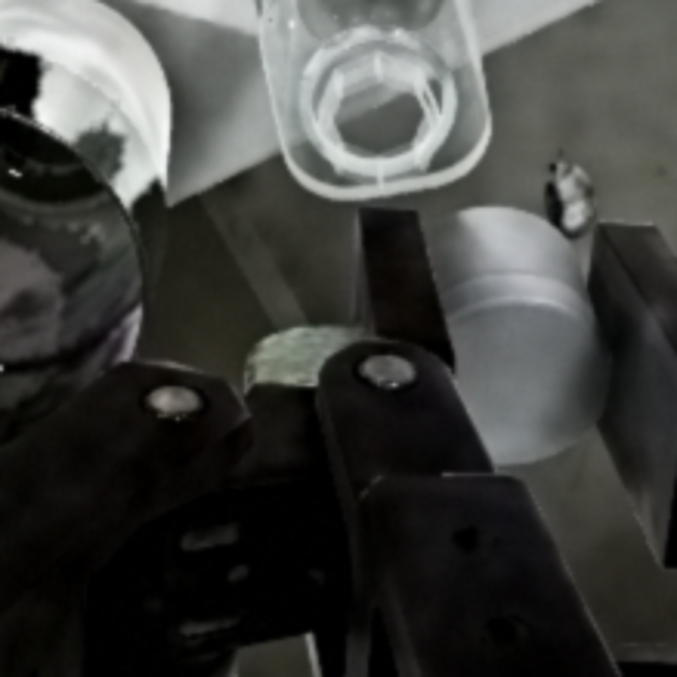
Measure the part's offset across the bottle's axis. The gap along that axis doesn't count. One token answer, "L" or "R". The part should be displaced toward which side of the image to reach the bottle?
L
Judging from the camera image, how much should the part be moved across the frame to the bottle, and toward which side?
10.5 mm toward the left
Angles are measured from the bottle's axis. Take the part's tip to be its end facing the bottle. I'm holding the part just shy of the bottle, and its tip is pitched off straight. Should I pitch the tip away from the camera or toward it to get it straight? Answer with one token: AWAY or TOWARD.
AWAY
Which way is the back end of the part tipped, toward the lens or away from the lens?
Away from the lens
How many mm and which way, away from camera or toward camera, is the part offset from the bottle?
7.3 mm away from the camera.
